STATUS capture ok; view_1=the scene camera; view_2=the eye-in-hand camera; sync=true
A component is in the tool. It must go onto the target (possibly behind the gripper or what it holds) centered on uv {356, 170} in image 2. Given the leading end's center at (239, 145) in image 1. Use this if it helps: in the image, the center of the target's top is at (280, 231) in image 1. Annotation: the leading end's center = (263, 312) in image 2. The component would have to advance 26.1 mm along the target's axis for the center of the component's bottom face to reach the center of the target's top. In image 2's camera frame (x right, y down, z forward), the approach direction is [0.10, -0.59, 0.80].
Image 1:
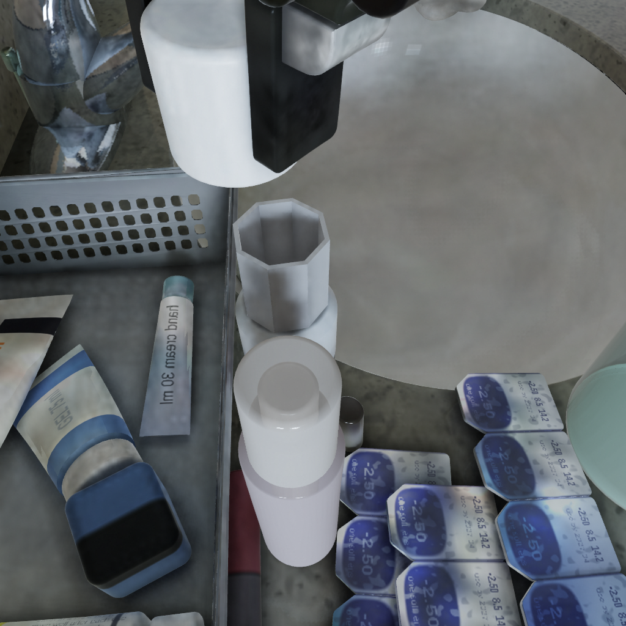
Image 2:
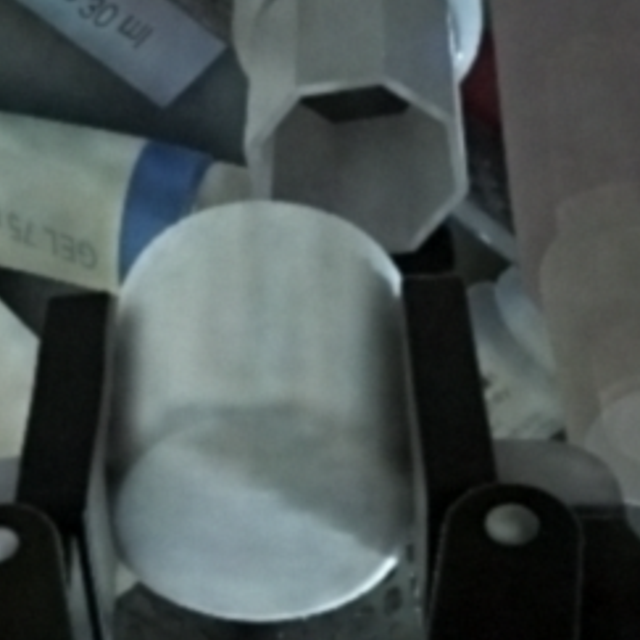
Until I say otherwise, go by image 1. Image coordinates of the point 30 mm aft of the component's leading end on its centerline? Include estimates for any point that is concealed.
(223, 30)
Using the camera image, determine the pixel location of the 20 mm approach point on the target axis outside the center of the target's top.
(277, 178)
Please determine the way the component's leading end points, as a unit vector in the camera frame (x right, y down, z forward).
[0.00, 0.56, 0.83]
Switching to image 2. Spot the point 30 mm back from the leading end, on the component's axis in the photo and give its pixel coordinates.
(258, 490)
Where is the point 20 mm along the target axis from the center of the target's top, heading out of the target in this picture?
(356, 263)
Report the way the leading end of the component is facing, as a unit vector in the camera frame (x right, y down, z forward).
[0.08, -0.60, 0.79]
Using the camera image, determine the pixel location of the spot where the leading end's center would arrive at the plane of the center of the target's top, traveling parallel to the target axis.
(271, 188)
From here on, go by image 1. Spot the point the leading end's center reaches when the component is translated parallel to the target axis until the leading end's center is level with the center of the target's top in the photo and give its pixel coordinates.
(248, 218)
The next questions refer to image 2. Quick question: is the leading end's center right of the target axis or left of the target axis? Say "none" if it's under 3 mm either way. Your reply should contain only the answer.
left
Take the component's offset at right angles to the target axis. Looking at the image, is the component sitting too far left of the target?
Yes
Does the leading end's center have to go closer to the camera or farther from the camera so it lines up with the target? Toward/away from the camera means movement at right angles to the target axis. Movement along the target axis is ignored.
closer
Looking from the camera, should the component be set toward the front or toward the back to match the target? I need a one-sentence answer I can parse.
It should be set toward the front.
